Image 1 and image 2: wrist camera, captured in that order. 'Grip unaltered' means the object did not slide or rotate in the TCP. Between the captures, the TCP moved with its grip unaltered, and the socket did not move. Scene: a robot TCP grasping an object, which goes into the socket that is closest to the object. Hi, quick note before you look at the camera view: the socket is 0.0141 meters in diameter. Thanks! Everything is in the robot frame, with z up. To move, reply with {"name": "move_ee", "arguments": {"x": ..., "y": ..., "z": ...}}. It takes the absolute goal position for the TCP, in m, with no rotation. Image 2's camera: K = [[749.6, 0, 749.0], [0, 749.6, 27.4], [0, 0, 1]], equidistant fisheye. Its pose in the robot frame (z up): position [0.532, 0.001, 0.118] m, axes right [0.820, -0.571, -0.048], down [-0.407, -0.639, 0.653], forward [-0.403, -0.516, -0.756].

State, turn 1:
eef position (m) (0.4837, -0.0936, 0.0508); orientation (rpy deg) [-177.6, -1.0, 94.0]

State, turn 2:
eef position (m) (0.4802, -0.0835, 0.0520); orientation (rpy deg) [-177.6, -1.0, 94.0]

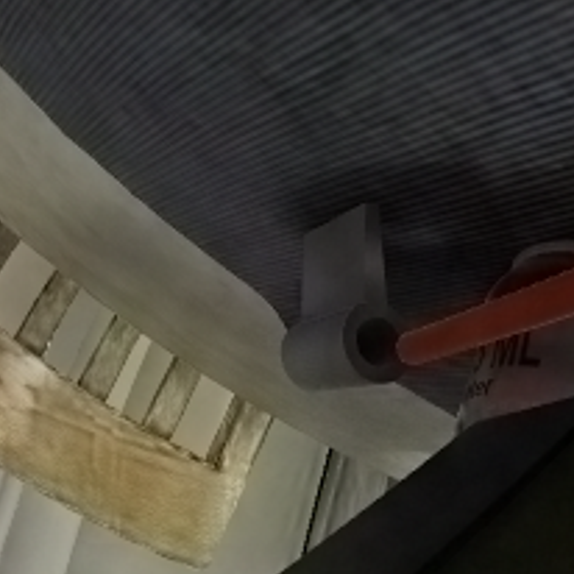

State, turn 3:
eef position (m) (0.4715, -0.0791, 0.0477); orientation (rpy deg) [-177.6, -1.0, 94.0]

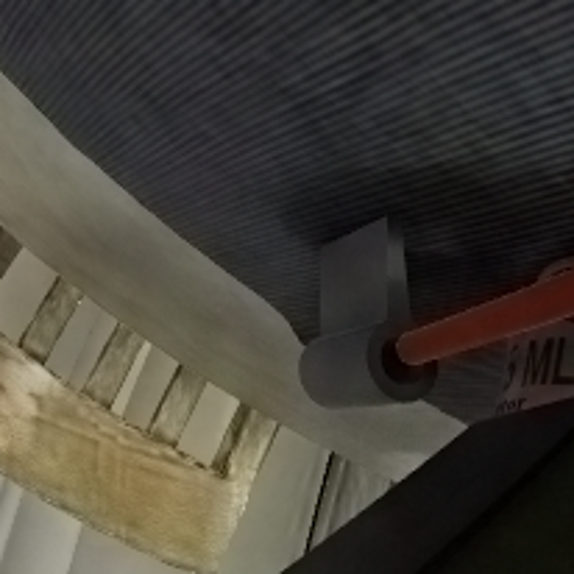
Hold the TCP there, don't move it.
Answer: {"name": "move_ee", "arguments": {"x": 0.4715, "y": -0.0791, "z": 0.0477}}

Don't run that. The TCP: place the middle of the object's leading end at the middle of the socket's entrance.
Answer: {"name": "move_ee", "arguments": {"x": 0.4638, "y": -0.0819, "z": 0.0485}}

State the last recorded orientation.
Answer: [-177.6, -1.0, 94.0]

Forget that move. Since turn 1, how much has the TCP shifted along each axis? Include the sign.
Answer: (-0.0122, 0.0145, -0.0031)

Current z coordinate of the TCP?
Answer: 0.0477
